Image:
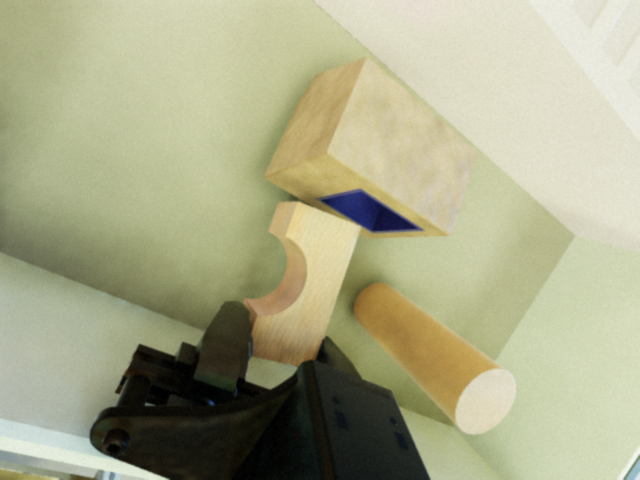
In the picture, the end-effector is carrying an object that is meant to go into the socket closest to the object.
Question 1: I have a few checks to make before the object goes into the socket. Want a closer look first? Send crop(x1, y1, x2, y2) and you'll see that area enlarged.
crop(230, 50, 550, 370)
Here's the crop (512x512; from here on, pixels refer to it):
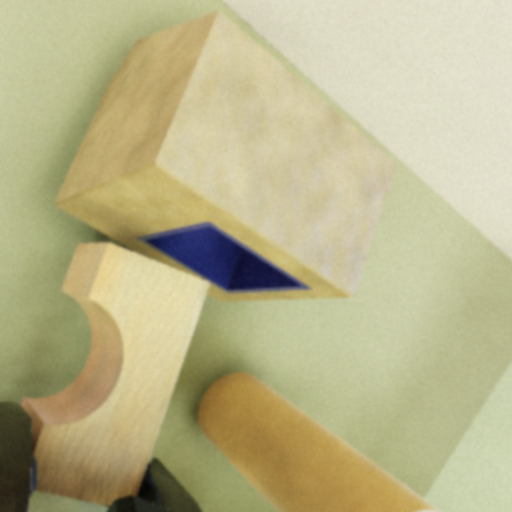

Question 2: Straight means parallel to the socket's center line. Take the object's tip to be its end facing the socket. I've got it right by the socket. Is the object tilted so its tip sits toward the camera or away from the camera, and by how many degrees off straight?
Tip toward the camera, 11°

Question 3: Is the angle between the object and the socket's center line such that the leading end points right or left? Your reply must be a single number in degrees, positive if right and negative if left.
-3

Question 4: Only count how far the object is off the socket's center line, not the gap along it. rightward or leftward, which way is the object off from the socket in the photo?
leftward

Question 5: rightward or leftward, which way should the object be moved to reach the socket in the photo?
rightward

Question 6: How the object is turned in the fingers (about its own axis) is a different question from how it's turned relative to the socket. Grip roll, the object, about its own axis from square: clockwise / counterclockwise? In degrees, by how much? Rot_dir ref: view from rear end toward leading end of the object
Clockwise, 2°

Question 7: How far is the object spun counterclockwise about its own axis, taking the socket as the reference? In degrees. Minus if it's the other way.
7

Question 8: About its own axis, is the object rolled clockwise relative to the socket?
No
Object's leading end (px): x=141, y=261
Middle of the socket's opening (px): x=220, y=262
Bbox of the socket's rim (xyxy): [144, 226, 301, 290]
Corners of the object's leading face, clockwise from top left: x=77, y=242, x=108, y=241, x=211, y=282, x=167, y=277
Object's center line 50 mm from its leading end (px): x=79, y=440
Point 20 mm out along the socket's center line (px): x=194, y=330
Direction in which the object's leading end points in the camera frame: [0.33, -0.94, 0.04]
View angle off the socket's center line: 71°
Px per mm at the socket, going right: 3.8
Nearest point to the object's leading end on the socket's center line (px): x=210, y=287
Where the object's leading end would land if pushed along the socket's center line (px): x=151, y=236
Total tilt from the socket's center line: 11°
